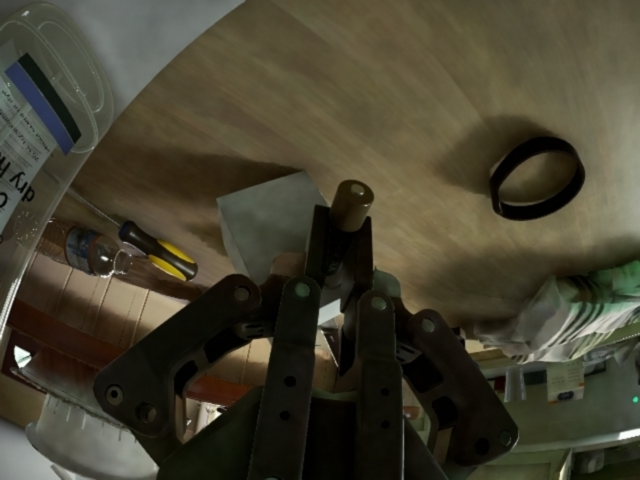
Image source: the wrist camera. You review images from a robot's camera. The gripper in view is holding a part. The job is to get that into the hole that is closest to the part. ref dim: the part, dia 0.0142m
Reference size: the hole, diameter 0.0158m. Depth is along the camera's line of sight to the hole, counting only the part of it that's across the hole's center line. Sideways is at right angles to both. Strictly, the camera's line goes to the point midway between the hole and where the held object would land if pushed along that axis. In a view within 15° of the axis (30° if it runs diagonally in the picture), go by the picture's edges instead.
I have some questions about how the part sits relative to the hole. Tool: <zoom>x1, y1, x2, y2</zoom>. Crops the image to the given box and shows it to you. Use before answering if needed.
<zoom>250, 180, 390, 320</zoom>
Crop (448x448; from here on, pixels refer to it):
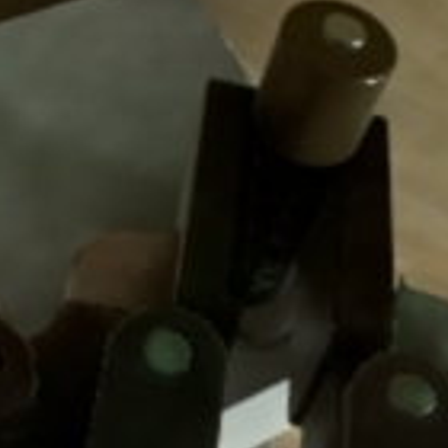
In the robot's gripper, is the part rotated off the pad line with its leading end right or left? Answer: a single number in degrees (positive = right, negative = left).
-1
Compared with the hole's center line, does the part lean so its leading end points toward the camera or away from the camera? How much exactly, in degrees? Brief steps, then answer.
If it were straight, the part would be seen about 27° from end-on
It's seen about 37° from end-on
Its rear end leans 37 - 27 = 10° away from the camera, so its leading end points toward the camera
Answer: 10° toward
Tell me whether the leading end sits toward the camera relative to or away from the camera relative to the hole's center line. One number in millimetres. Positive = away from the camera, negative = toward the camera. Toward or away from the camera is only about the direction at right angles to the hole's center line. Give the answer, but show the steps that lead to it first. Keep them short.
Leading end at (243, 271), hole at (253, 293)
Gap along the axis ≈ 1.5 mm
Pushed straight in, it lands at (241, 275)
Its miss has a component of 10.4 px away from the camera
Scale that way ≈ 5.81 px/mm
Offset = 10.4 / 5.81 = 1.8 mm
Answer: +1.8
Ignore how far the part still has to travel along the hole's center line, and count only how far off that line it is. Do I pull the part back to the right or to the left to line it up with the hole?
right
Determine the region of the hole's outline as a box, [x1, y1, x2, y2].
[202, 246, 303, 342]
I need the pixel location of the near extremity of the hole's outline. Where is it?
(231, 335)
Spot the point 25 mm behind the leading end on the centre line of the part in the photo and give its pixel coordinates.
(286, 168)
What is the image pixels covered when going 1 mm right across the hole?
6.5
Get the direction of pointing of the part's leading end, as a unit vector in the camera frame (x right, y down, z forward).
[-0.22, 0.61, 0.76]
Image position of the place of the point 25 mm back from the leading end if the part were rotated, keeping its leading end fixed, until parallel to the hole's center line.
(282, 192)
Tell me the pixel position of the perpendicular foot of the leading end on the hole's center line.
(255, 289)
